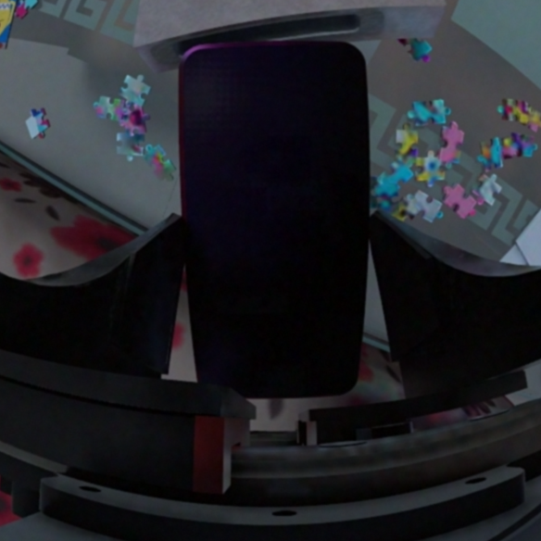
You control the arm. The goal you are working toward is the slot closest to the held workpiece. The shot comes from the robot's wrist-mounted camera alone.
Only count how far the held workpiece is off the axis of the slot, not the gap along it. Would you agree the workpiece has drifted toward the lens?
No
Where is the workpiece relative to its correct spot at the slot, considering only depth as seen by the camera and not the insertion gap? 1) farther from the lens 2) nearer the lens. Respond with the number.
1
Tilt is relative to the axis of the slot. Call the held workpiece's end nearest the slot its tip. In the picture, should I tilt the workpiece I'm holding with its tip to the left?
Yes
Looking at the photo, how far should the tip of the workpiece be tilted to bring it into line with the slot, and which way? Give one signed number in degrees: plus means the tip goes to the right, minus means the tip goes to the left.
-5°
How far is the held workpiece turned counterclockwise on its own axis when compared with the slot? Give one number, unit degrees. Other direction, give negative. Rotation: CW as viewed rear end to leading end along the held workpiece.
-7
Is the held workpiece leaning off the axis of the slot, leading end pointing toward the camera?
yes
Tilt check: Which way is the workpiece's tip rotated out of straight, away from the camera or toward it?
The tip is rotated 19° toward the camera.
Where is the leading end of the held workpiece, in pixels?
(272, 42)
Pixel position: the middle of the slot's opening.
(265, 33)
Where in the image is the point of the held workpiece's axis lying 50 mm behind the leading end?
(274, 155)
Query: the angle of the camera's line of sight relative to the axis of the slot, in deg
50 degrees
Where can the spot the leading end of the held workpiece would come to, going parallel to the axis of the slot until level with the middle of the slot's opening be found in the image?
(271, 35)
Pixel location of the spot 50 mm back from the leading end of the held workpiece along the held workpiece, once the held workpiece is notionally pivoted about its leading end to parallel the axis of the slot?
(284, 146)
